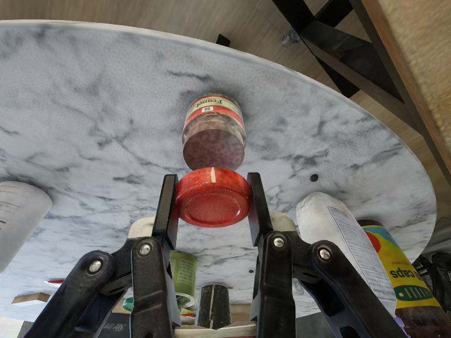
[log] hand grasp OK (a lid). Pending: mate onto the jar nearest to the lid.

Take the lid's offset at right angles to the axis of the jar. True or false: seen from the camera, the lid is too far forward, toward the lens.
False
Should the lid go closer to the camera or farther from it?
Closer
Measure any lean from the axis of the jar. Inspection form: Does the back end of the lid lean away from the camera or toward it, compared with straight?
The back end leans 3° away from the camera.
